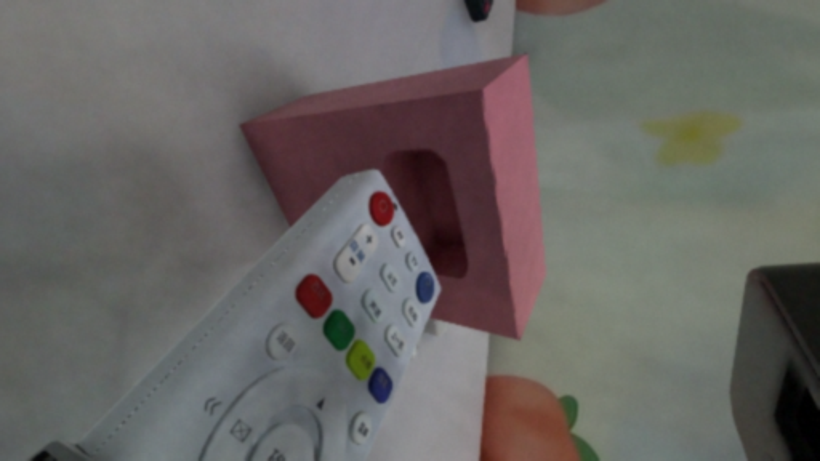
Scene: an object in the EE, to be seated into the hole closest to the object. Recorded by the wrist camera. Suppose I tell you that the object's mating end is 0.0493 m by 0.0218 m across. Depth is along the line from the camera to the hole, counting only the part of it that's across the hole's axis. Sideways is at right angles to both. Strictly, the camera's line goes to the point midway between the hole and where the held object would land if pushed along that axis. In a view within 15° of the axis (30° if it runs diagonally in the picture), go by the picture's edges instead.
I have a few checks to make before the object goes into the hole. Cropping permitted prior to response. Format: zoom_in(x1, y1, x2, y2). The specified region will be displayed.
zoom_in(170, 1, 630, 461)
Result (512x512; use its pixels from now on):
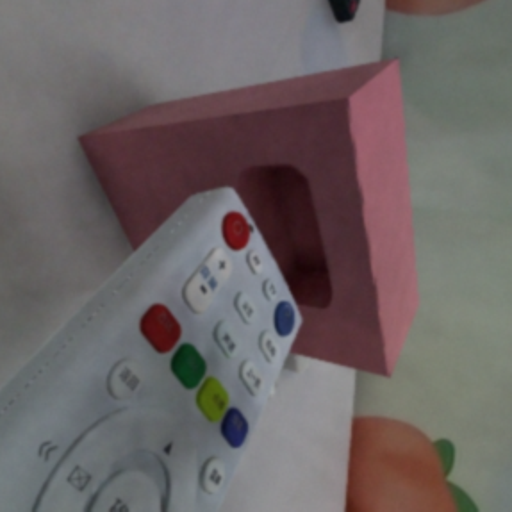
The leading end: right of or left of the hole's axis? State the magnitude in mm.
left, 4.9 mm
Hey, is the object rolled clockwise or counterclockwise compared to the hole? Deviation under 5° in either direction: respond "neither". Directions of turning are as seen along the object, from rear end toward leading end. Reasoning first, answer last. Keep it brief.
Across its leading end, its midline runs from (213, 188) to (283, 315)
Matched to the hole, that would run from (223, 186) to (274, 314)
So it's rolled about 8° counterclockwise
=> counterclockwise
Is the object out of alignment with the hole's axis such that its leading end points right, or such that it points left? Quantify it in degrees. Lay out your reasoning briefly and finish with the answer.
Leading end at (251, 257)
50 mm back along its center line: (152, 409)
If it were straight, that would be at (126, 391)
The difference has a component of 30.9 px right
At about 4.79 px/mm, that's 30.9 / 4.79 = 6.5 mm
Its rear end leans asin(6.5 / 50) = 7° that way, so its leading end points left
=> left, 7°
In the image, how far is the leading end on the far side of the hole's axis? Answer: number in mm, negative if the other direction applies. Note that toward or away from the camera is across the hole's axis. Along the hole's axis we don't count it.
-1.6
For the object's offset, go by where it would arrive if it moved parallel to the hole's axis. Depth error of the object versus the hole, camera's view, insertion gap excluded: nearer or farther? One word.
nearer
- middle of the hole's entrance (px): (287, 242)
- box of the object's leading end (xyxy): [198, 184, 299, 315]
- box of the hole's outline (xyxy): [239, 164, 332, 308]
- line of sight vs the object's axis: 49°
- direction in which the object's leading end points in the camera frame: [0.39, -0.62, 0.68]
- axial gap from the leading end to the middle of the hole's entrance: 16.0 mm
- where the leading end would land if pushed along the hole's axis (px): (278, 229)
